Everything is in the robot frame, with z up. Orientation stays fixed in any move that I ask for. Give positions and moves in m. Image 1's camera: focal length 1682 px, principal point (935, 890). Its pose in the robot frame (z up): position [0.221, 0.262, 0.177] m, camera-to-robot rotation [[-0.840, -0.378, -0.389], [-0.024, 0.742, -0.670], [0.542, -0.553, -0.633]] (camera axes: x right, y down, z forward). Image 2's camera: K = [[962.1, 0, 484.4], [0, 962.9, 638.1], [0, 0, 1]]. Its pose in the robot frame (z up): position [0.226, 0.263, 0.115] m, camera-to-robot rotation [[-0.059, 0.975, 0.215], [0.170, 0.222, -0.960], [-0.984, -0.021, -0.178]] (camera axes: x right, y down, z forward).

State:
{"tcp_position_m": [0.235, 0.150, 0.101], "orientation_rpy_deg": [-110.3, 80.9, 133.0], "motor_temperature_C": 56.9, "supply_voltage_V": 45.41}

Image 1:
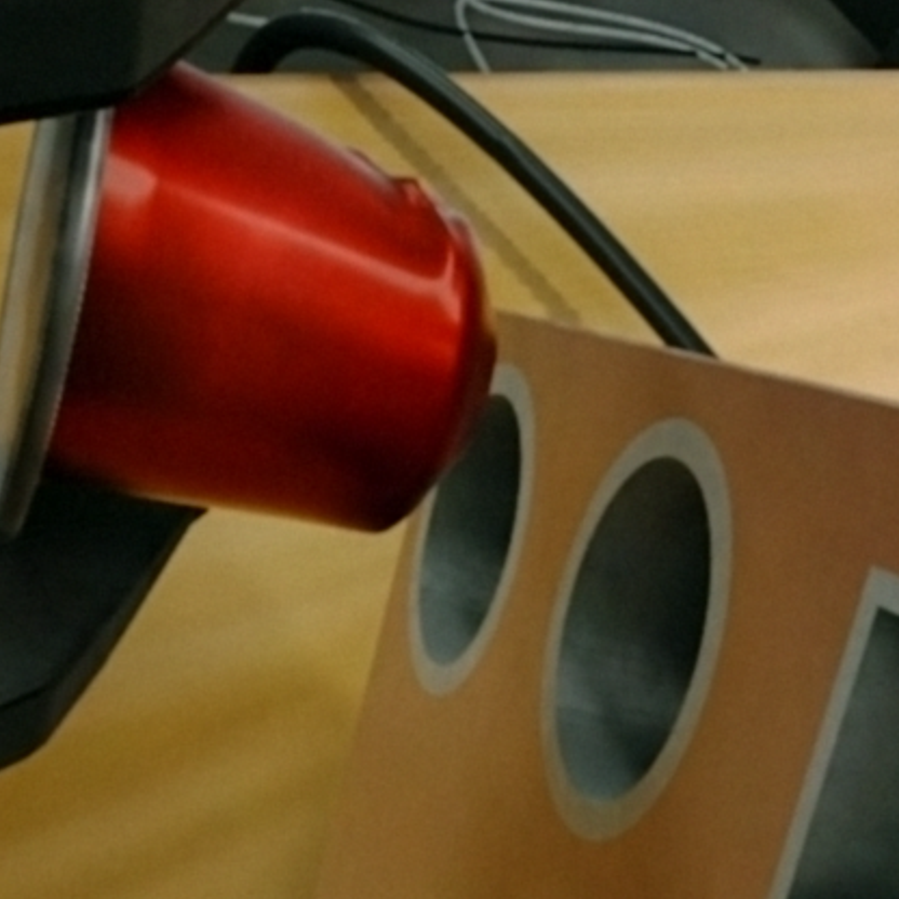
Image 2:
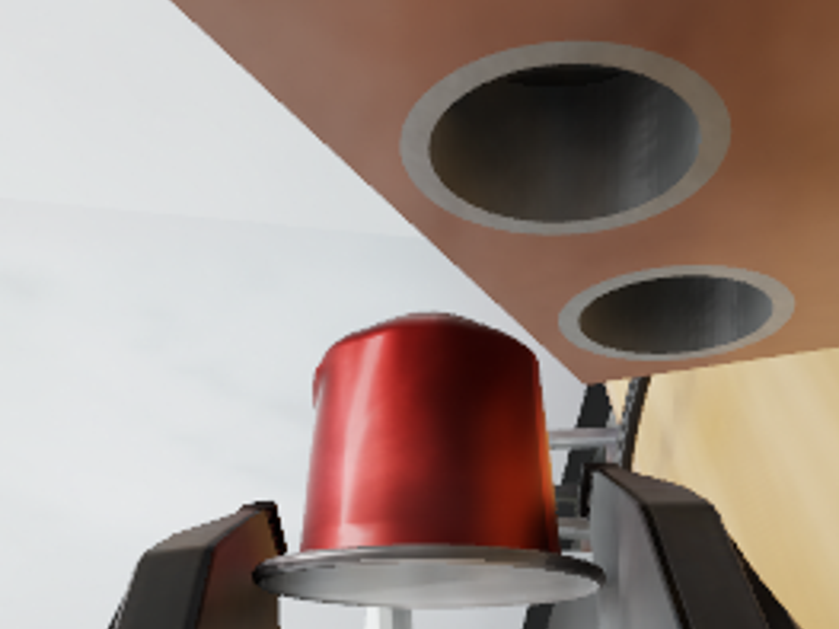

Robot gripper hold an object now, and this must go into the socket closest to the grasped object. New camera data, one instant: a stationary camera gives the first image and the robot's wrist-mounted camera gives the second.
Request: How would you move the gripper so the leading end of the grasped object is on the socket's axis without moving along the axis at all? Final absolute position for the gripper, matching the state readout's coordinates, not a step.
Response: [0.233, 0.157, 0.088]
